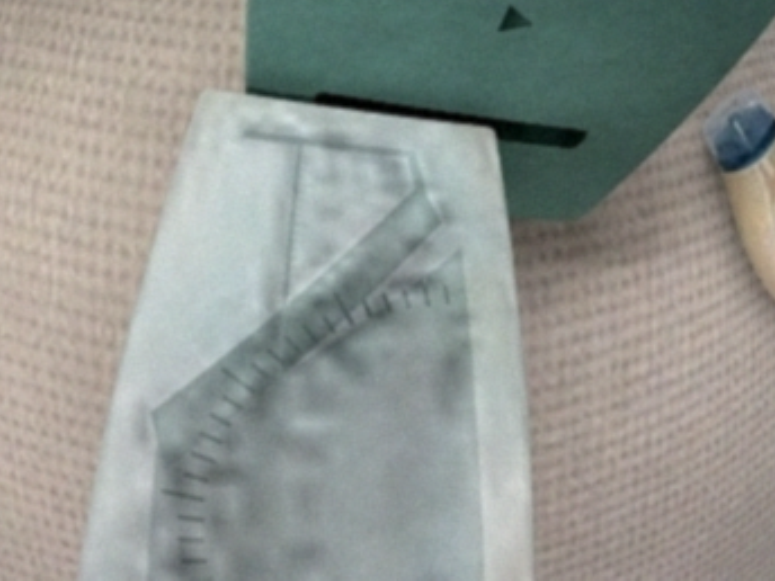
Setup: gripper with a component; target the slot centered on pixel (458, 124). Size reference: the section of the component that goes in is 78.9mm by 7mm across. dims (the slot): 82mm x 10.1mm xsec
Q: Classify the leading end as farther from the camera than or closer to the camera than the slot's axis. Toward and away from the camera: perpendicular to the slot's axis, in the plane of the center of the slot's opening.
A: Closer
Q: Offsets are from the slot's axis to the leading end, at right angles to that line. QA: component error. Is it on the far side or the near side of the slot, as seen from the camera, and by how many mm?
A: Near side, 10.4 mm
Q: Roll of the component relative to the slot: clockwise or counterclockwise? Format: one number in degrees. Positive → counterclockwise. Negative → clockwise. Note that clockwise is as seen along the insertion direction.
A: 2
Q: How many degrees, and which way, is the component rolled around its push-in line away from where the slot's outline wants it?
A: 2° counterclockwise.
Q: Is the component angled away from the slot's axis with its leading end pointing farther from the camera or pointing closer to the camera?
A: Farther
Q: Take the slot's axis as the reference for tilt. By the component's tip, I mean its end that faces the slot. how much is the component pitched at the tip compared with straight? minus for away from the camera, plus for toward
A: -6°
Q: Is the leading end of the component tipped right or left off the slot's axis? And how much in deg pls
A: Left, 1°
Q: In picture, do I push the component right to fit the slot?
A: Yes
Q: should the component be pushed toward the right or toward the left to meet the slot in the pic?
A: toward the right
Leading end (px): (349, 114)
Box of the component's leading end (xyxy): [204, 83, 495, 139]
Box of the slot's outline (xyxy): [311, 90, 591, 149]
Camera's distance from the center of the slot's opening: 14.9 cm
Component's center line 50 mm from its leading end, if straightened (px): (331, 300)
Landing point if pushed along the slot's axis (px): (350, 100)
